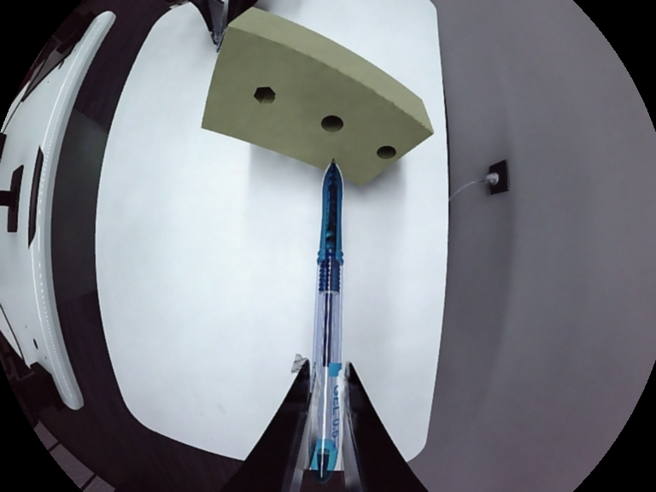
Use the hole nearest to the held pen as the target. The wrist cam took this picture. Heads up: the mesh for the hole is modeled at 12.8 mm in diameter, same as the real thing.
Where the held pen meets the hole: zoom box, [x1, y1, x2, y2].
[260, 110, 410, 260]
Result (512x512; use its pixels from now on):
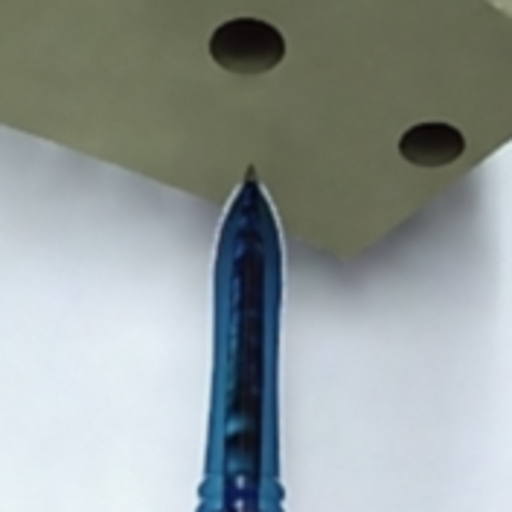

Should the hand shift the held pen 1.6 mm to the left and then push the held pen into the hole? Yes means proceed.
No. Swing the held pen's rear end 4° away from the viewer, pivoting on its leading end. Then make that move, and push it straight in.
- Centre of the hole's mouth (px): (247, 47)
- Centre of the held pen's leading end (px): (251, 164)
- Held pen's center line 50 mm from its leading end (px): (241, 475)
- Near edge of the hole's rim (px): (248, 18)
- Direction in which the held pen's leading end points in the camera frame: [0.03, -0.90, 0.43]
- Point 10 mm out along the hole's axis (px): (244, 85)
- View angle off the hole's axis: 39°

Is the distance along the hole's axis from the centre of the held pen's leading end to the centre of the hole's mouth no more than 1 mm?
No
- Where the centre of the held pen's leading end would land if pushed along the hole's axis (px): (256, 48)
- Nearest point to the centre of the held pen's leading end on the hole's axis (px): (240, 163)
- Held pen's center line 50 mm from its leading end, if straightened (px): (236, 486)
